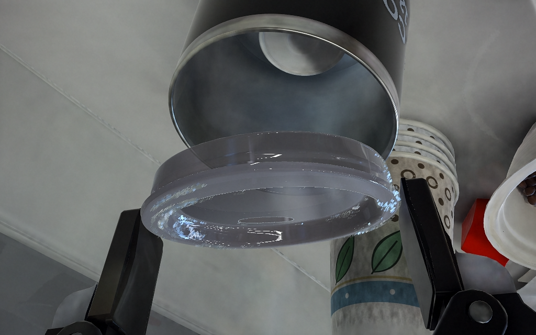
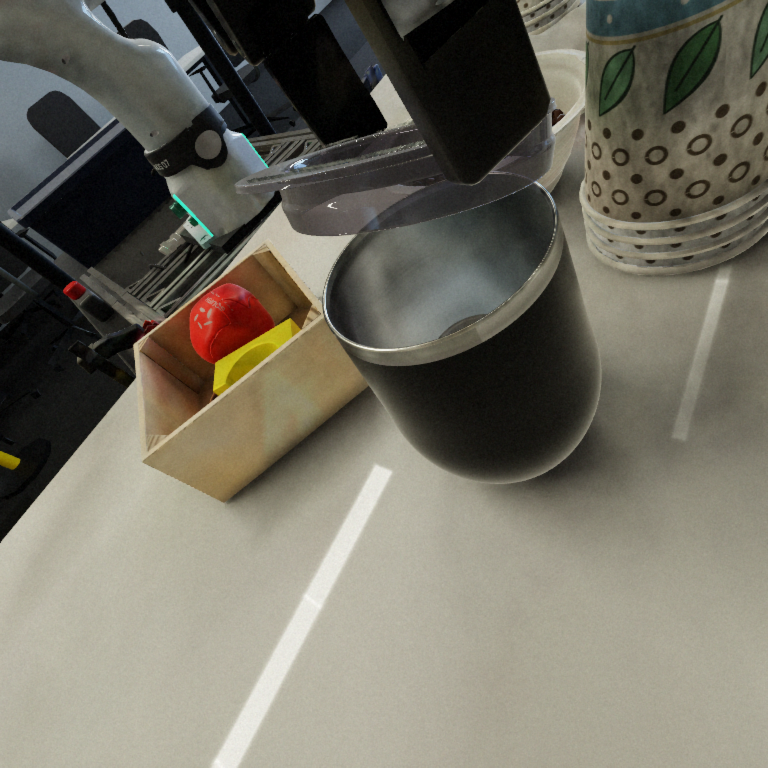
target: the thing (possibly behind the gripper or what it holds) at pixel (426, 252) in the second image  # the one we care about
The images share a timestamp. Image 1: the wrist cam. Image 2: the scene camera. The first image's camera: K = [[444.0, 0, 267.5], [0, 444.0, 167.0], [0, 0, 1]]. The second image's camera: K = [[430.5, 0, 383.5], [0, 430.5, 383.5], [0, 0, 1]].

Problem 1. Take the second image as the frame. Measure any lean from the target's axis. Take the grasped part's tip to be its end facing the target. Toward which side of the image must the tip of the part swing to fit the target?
Right
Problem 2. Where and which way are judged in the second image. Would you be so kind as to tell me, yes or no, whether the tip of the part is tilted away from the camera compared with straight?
No
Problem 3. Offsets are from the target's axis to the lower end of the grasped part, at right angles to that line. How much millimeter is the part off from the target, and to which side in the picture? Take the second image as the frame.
4.0 mm to the right
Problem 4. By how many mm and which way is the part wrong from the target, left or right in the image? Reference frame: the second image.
4.0 mm right
